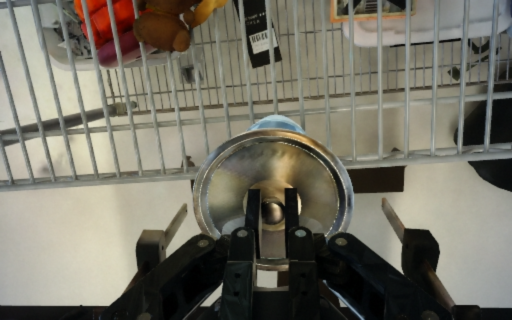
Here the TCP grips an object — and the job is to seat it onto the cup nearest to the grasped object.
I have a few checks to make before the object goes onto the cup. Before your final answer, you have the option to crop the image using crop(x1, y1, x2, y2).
crop(140, 30, 430, 320)
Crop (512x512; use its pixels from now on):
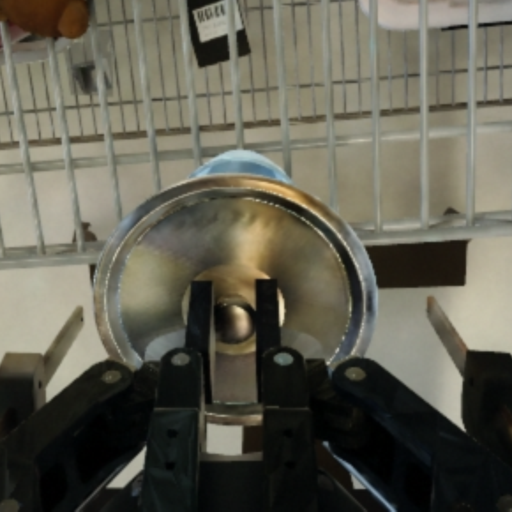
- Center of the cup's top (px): (238, 226)
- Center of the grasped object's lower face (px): (233, 304)
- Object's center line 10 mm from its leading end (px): (232, 318)
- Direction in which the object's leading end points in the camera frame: [0.06, -0.35, 0.93]
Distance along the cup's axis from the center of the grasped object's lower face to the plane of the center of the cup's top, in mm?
Unclear when looking along the axis: about 3 to 26 mm. A side view would settle it.
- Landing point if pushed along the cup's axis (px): (233, 297)
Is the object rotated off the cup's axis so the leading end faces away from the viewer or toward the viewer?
Toward
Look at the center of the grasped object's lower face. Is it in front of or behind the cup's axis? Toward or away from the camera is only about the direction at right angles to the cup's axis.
Behind
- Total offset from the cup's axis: 26.9 mm
